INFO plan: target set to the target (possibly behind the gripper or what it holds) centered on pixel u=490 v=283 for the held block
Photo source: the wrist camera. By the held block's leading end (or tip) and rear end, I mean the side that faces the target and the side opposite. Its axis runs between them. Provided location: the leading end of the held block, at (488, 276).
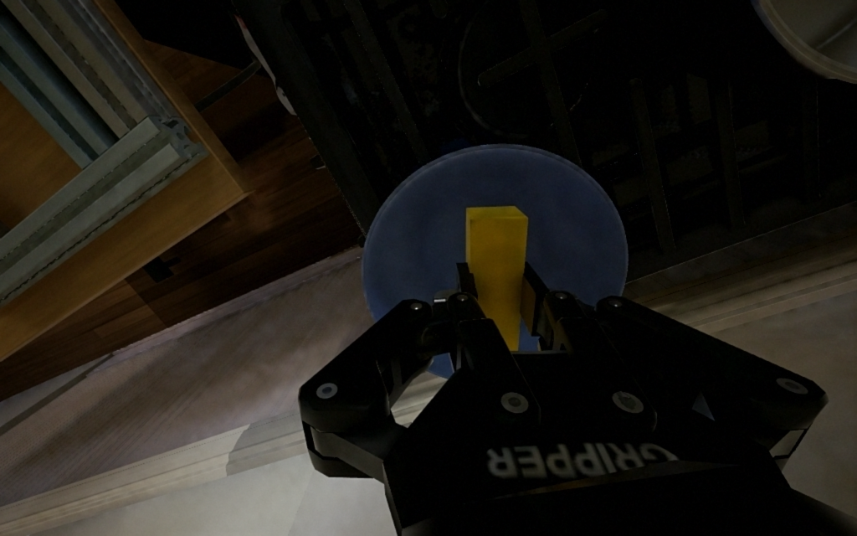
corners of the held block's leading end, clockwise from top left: (465, 207), (515, 205), (507, 335), (465, 336)
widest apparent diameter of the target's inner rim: 262 px
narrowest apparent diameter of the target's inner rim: 231 px
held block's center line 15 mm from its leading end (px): (492, 287)
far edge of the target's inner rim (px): (518, 379)
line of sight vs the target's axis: 27°
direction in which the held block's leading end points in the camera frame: [0.04, -0.37, 0.93]
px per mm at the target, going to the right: 1.6
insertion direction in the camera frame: [0.05, -0.39, 0.92]
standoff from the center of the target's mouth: 20.0 mm
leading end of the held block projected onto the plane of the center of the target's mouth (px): (484, 263)

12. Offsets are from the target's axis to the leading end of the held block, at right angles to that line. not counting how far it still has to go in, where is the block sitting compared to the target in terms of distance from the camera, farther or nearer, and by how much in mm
nearer, 15.0 mm

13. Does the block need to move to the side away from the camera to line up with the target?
Yes
